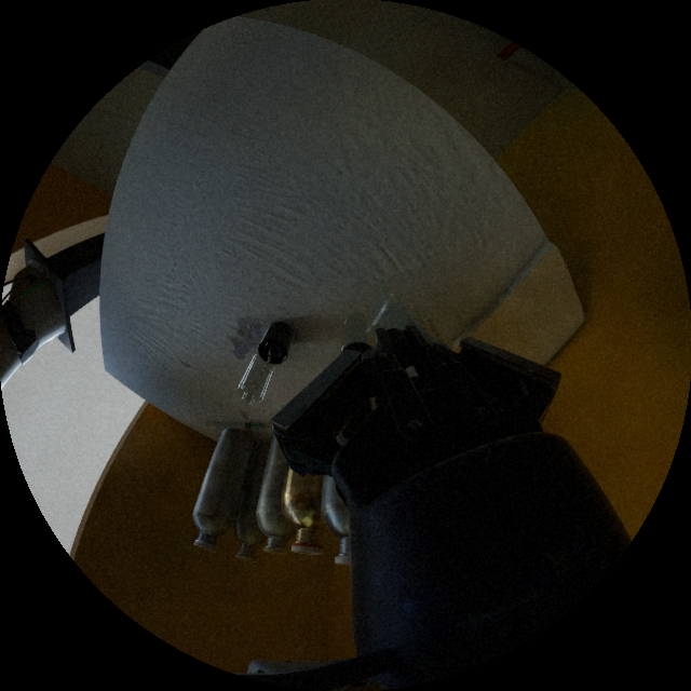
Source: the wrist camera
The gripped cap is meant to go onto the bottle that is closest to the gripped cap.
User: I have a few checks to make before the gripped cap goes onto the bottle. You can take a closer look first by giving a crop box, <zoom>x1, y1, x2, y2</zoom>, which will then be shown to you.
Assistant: <zoom>340, 270, 450, 380</zoom>
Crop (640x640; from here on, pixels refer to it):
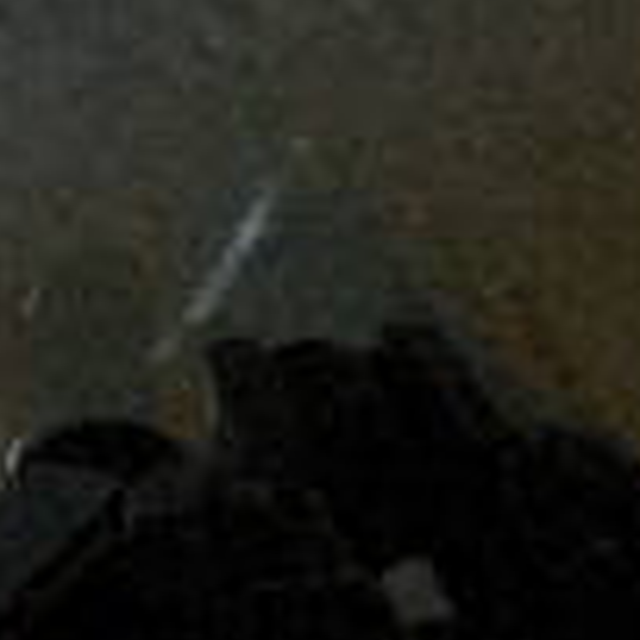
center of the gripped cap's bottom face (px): [305, 401]
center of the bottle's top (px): [285, 334]
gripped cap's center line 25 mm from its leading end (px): [345, 515]
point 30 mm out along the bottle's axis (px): [320, 458]
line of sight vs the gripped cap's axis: 35 degrees
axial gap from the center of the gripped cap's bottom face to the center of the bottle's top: 12.2 mm
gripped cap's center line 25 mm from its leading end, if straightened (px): [337, 515]
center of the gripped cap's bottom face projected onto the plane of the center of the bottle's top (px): [291, 354]
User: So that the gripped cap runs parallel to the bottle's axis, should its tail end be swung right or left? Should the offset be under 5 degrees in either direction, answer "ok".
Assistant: ok
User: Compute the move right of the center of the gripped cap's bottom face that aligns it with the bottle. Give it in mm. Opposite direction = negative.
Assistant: -0.1
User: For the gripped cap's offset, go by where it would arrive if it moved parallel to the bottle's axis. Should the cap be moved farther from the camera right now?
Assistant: No
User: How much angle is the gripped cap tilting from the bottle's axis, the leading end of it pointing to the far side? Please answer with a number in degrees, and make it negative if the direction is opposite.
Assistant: -1
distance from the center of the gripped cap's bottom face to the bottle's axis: 3.5 mm
